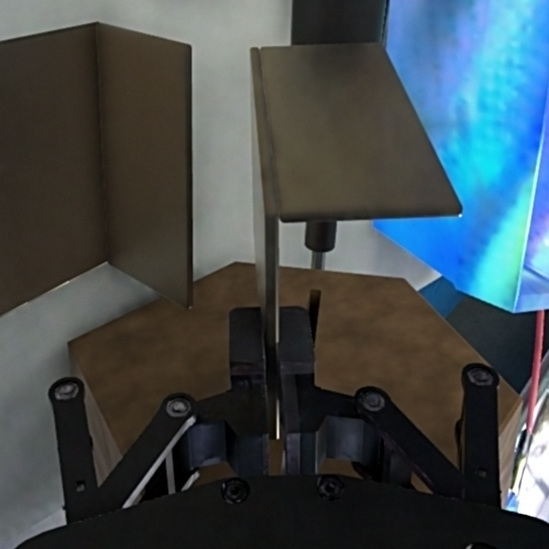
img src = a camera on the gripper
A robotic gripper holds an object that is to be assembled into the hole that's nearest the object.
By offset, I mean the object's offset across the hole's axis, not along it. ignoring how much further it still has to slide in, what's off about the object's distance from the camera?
it's too far
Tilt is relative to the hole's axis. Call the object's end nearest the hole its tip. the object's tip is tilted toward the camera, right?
no
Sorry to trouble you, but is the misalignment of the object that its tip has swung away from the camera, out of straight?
Yes
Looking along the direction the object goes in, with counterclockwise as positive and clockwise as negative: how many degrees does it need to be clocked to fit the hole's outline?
-12°
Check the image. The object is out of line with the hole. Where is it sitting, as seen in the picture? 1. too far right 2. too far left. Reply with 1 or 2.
2
